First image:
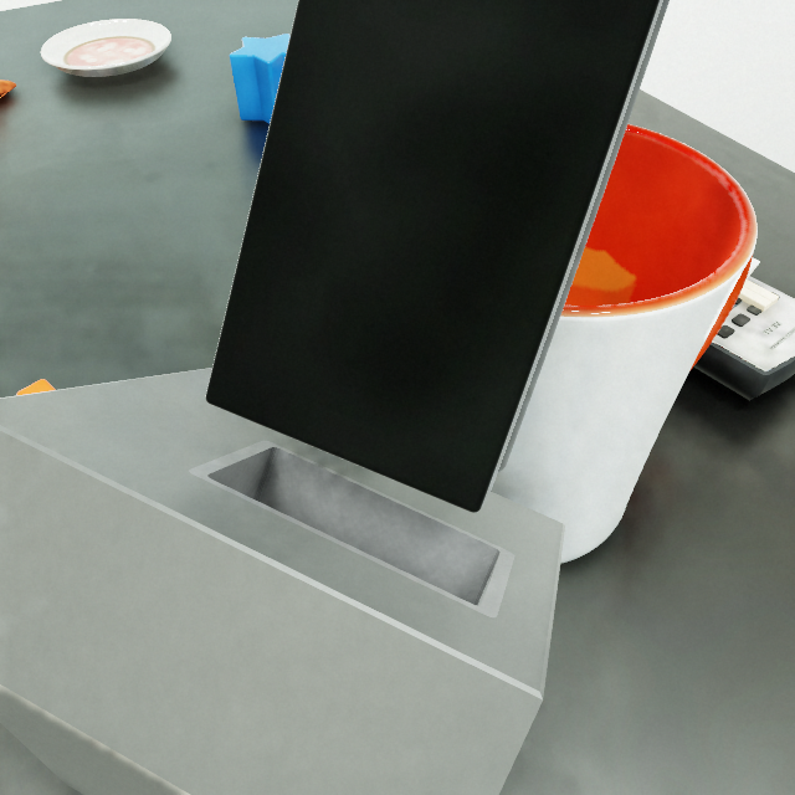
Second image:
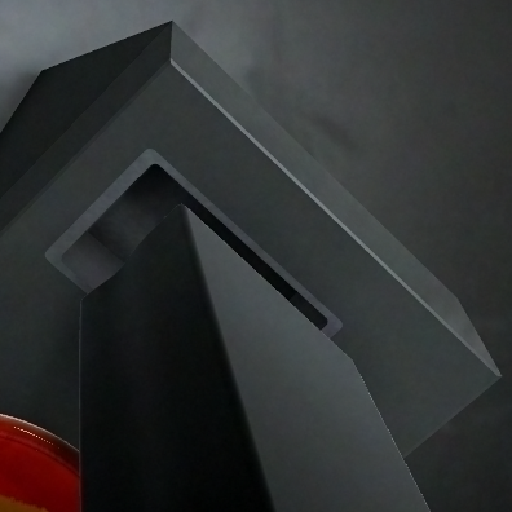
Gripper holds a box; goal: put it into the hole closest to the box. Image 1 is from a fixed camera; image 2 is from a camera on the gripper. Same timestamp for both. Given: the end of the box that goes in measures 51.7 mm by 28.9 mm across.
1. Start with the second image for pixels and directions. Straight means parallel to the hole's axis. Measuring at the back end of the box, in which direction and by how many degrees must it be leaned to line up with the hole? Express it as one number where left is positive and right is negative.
+5°

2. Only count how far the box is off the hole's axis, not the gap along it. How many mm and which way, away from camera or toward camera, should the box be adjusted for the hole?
2.8 mm toward the camera.

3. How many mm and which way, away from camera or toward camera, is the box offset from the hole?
2.8 mm away from the camera.

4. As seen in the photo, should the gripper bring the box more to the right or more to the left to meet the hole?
It should bring it more to the left.

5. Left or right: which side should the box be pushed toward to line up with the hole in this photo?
left
